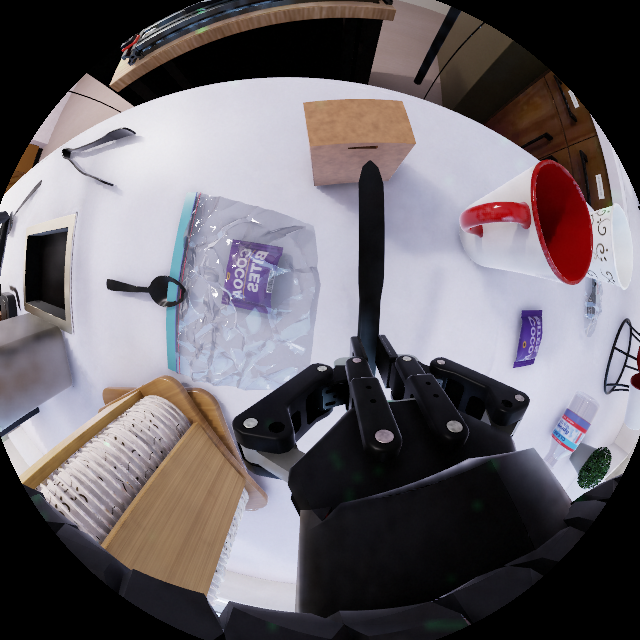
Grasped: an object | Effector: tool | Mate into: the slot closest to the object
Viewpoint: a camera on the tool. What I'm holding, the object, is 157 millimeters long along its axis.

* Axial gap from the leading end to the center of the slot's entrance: 0.0112 m
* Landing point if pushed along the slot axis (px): [367, 145]
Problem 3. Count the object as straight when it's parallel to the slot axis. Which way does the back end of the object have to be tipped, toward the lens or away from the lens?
Toward the lens
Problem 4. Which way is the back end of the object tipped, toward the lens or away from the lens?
Away from the lens
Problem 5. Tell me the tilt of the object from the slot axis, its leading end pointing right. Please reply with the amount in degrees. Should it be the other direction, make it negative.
9
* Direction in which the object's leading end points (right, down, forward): [-0.02, -0.93, -0.36]
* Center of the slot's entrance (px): [362, 148]
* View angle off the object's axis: 72 degrees
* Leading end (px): [370, 160]
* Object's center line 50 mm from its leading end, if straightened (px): [383, 235]
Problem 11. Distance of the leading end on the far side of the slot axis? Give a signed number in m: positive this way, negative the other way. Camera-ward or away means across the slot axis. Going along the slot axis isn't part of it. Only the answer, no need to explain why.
-0.0022
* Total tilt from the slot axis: 12 degrees
